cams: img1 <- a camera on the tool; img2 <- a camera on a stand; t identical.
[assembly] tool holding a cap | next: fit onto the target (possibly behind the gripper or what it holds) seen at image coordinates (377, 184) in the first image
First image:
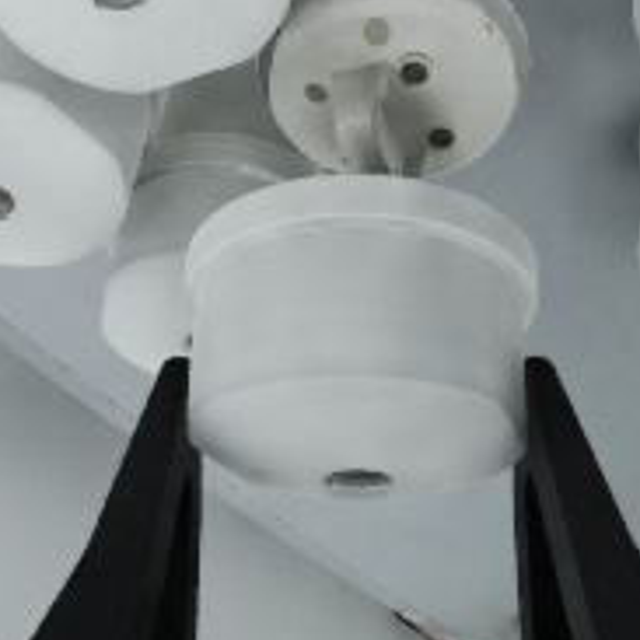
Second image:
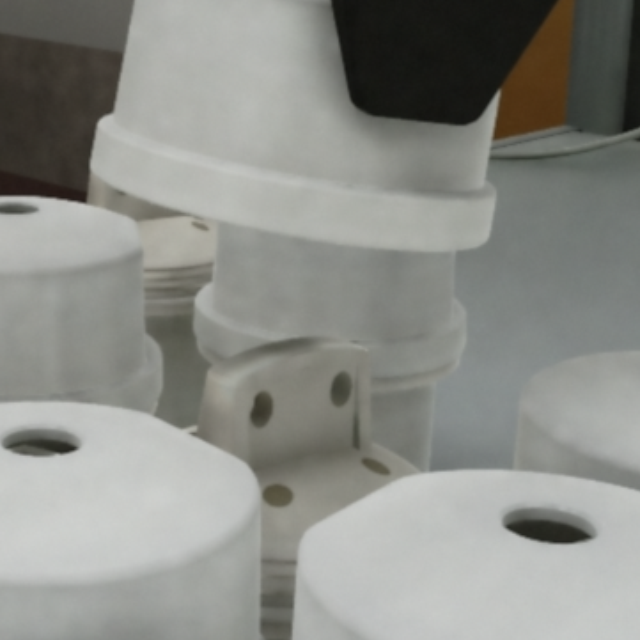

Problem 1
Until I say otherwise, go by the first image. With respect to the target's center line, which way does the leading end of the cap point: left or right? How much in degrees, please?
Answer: 1 degree left
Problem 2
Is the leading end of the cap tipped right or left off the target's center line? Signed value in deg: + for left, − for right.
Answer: 1
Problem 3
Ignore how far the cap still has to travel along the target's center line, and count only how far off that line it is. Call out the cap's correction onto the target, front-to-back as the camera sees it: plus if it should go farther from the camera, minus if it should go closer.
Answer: +2.2 mm
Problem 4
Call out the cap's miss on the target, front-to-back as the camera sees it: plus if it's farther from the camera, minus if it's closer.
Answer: -2.2 mm
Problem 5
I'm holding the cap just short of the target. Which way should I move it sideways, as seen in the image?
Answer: Right.
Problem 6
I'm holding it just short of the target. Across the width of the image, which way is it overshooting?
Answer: To the left.
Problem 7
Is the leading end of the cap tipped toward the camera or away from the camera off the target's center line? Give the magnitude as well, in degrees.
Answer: 9 degrees toward
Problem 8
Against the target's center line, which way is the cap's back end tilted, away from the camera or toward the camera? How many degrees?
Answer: 9 degrees away
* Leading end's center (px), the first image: x=361, y=274
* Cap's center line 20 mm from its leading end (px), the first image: x=359, y=402
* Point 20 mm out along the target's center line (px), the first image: x=375, y=282
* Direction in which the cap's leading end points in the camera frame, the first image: [-0.01, -0.89, 0.45]
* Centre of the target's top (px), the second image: x=291, y=345
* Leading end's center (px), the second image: x=286, y=199
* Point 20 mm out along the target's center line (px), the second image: x=297, y=197
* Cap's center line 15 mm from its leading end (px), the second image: x=307, y=83
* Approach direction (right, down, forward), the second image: [-0.01, 0.98, 0.22]
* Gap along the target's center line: 20.3 mm
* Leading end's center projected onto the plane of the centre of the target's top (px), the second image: x=280, y=351
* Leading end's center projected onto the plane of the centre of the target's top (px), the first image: x=365, y=174
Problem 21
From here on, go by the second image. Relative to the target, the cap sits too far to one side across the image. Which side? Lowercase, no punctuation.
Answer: left
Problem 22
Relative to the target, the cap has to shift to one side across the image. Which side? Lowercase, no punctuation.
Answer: right
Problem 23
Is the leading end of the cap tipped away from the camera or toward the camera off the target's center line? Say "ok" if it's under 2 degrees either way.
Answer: Toward
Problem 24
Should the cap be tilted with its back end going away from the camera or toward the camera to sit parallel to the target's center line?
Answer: Toward
